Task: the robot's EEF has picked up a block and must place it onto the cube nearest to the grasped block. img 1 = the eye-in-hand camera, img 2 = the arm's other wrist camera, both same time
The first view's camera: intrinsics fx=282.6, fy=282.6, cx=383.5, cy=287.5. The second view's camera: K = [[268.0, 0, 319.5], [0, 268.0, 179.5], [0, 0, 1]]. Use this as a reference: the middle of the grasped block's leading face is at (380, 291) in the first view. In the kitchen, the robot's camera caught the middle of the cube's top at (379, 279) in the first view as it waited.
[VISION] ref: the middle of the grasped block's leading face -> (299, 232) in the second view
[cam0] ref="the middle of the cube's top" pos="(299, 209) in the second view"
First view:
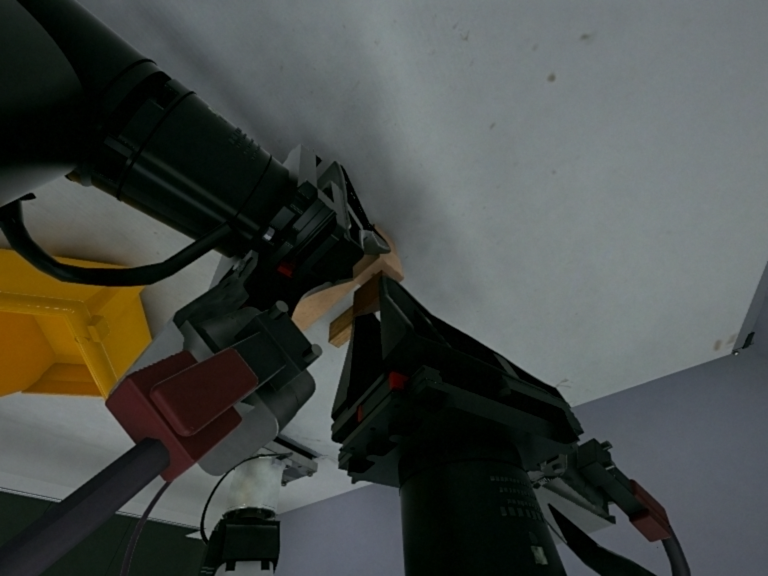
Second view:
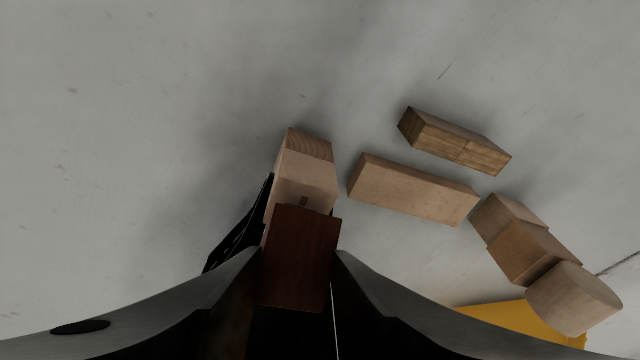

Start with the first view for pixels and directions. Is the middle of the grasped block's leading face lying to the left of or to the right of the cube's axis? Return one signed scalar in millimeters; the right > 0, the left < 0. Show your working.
Leading end at (380, 291), cube at (379, 279)
Gap along the axis ≈ 14.8 mm
Pushed straight on, it lands at (378, 279)
Its miss has a component of 0.9 px to the left
Scale that way ≈ 1.25 px/mm
Offset = 0.9 / 1.25 = 0.7 mm
So: -0.7
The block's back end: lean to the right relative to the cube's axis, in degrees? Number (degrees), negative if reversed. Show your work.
Leading end at (380, 291)
10 mm back along its center line: (380, 299)
If it were straight, that would be at (381, 299)
The difference has a component of 0.7 px to the left
At about 1.37 px/mm, that's 0.7 / 1.37 = 0.5 mm
Its back end leans asin(0.5 / 10) = 3° that way, so its leading end points to the right
So: -3
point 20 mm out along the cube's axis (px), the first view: (381, 295)
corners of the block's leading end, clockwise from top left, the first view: (353, 291), (381, 268), (406, 290), (378, 310)
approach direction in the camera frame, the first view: [-0.10, -0.61, 0.79]
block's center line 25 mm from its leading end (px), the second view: (299, 283)
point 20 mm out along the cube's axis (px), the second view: (298, 239)
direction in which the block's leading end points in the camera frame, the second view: [-0.06, -0.59, 0.81]
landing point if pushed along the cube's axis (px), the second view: (300, 210)
